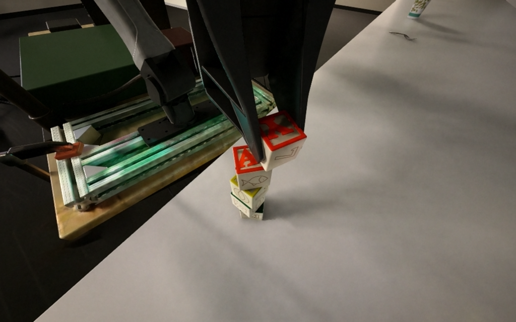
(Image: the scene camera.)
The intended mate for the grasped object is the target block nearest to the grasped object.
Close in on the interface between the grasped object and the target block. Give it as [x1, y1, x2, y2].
[200, 110, 350, 260]
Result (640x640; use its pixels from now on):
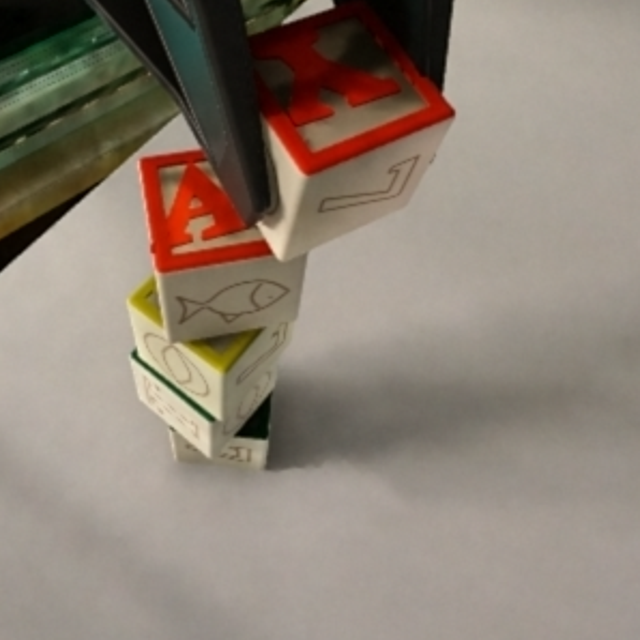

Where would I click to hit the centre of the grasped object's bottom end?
[307, 177]

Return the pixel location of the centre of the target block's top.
[219, 199]

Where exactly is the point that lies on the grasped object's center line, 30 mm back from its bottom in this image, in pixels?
[335, 77]

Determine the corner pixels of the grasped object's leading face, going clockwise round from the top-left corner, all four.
[208, 148], [331, 102], [409, 207], [280, 266]

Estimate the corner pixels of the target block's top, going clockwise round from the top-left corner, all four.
[135, 154], [275, 135], [312, 248], [153, 274]

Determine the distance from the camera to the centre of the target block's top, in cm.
13.9 cm

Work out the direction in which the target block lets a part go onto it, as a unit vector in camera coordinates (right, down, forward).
[-0.03, 0.60, 0.80]

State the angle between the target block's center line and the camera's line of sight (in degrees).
38 deg

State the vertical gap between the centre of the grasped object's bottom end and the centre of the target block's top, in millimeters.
2 mm

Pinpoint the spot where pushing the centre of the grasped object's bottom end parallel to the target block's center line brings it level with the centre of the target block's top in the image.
[307, 184]

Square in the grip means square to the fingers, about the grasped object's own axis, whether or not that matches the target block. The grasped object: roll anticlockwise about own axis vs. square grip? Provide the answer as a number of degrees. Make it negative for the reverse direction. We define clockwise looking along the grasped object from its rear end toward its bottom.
7

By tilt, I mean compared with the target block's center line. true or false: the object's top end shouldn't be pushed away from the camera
false

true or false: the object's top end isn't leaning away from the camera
true

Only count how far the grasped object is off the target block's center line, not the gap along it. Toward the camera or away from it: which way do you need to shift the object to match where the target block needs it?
Toward

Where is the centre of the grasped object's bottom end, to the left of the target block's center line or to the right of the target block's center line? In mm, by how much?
right, 18 mm

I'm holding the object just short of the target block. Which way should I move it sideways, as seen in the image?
Left.

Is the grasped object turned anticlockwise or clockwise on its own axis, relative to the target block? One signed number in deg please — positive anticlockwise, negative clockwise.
16

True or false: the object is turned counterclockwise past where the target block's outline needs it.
True
